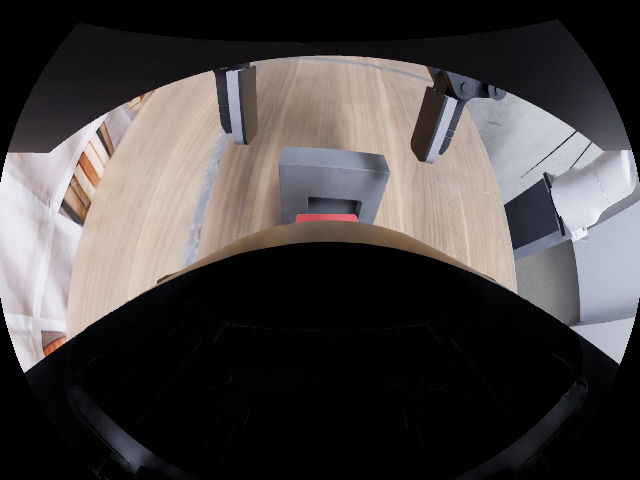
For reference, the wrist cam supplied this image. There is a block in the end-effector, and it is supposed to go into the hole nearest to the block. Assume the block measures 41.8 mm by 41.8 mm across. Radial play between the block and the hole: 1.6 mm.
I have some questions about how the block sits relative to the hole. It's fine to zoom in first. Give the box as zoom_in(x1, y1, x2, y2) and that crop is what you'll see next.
zoom_in(230, 140, 380, 290)
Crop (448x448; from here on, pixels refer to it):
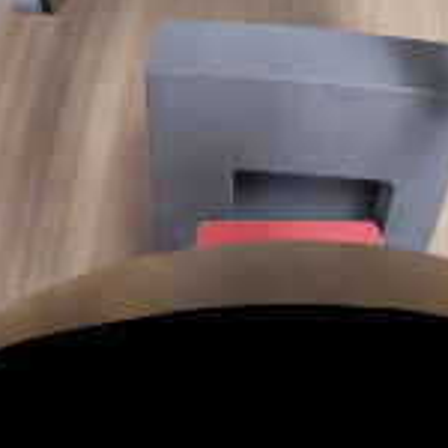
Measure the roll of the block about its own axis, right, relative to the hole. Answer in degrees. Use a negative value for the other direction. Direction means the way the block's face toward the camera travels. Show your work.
Across its leading end, its midline runs from (207, 270) to (368, 271)
Matched to the hole, that would run from (207, 266) to (367, 274)
So it's rolled about 4° left
So: -4
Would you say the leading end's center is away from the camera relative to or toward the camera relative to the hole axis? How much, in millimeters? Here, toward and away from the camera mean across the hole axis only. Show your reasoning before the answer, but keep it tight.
Leading end at (288, 270), hole at (305, 233)
Gap along the axis ≈ 25.7 mm
Pushed straight in, it lands at (289, 201)
Its miss has a component of 32.2 px toward the camera
Scale that way ≈ 2.52 px/mm
Offset = 32.2 / 2.52 = 12.8 mm
So: 12.8 mm toward
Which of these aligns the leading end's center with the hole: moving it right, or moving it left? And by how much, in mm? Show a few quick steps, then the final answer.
Leading end at (288, 270), hole at (305, 233)
Gap along the axis ≈ 25.7 mm
Pushed straight in, it lands at (289, 201)
Its miss has a component of 16.8 px left
Scale that way ≈ 3.51 px/mm
Offset = 16.8 / 3.51 = 4.8 mm
So: 4.8 mm right
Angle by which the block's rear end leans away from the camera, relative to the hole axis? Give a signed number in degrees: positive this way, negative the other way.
4
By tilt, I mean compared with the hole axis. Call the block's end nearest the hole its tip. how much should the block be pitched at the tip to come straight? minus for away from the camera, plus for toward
-4°
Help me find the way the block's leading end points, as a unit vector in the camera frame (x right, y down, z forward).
[0.02, -0.82, 0.57]
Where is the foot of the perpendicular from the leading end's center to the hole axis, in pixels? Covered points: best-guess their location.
(306, 302)
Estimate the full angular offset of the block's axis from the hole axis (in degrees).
4
